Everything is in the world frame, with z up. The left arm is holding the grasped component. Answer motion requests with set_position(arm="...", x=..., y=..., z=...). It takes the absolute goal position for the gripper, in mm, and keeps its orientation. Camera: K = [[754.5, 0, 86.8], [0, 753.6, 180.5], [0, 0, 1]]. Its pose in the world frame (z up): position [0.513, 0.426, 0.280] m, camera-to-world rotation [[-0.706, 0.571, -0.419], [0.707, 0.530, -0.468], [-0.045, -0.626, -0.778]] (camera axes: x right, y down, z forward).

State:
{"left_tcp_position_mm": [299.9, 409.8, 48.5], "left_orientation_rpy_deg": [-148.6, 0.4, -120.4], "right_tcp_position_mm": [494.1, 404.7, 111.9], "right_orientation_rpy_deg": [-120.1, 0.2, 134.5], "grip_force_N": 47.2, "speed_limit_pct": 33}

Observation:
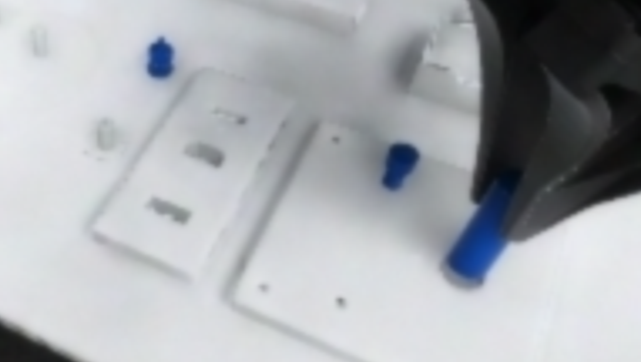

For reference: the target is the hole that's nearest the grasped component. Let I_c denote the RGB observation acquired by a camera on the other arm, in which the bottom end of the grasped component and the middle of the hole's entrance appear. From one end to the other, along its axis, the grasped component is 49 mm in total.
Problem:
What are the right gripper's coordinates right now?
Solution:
[494.1, 404.7, 111.9]

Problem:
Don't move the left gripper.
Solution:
set_position(arm="left", x=299.9, y=409.8, z=48.5)
